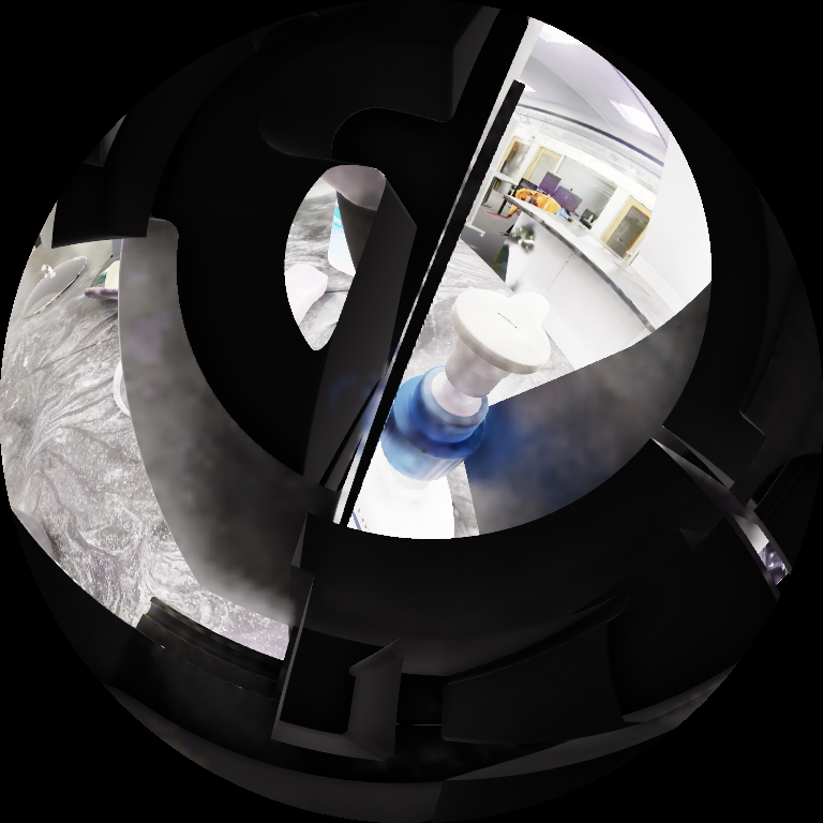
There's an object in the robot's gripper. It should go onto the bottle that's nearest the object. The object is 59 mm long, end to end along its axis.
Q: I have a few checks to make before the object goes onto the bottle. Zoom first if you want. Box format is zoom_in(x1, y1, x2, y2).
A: zoom_in(280, 280, 580, 580)
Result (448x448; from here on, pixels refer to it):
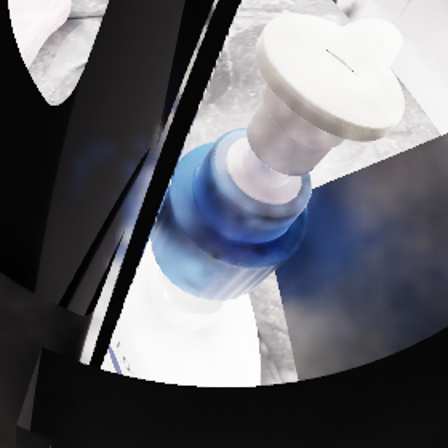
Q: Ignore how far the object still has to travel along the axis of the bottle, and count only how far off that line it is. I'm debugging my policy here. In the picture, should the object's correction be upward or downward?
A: Upward
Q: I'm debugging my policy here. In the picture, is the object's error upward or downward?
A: Downward
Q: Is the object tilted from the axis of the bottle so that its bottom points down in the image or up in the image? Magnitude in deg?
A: 0 deg
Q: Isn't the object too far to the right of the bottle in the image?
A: No
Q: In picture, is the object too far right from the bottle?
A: No
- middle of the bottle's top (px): (200, 277)
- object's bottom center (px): (211, 242)
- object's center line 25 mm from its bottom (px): (251, 187)
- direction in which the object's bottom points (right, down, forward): [-0.28, 0.52, 0.81]
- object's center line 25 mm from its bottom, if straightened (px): (251, 187)
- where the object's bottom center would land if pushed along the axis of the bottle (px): (181, 284)
